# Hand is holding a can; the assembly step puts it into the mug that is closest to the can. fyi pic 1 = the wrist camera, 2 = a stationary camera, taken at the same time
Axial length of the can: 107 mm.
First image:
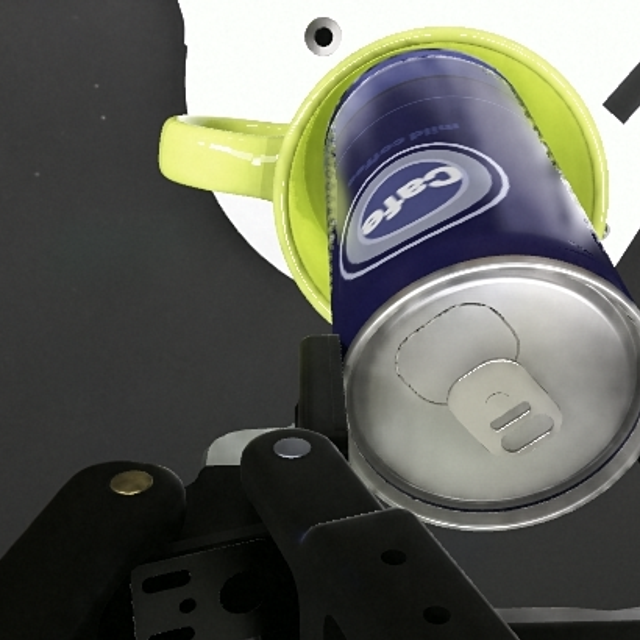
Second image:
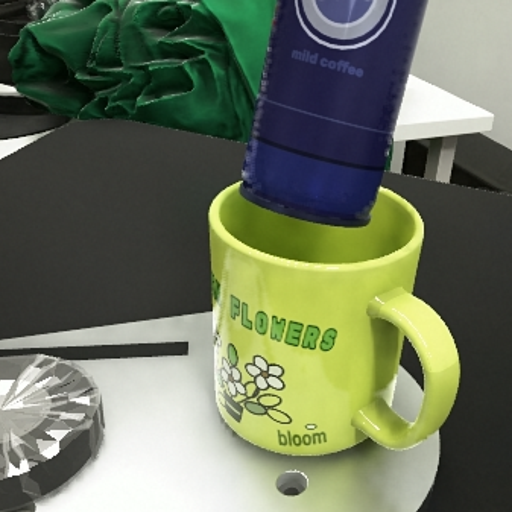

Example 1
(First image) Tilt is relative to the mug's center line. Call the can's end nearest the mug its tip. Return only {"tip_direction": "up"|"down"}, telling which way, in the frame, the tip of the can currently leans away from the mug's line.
{"tip_direction": "up"}
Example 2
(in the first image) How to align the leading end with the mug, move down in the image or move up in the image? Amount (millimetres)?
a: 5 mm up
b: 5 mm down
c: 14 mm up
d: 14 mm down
d
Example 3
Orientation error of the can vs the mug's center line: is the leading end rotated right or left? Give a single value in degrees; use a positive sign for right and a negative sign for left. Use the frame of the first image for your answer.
-3
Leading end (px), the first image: (427, 150)
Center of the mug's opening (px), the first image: (441, 201)
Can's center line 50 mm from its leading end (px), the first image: (453, 243)
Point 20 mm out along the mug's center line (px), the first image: (448, 212)
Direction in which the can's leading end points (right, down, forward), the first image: [-0.03, -0.53, 0.85]
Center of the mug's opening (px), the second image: (319, 212)
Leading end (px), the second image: (305, 206)
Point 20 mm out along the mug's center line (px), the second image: (323, 166)
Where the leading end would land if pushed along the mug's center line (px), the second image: (304, 226)
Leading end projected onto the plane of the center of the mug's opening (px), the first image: (424, 147)
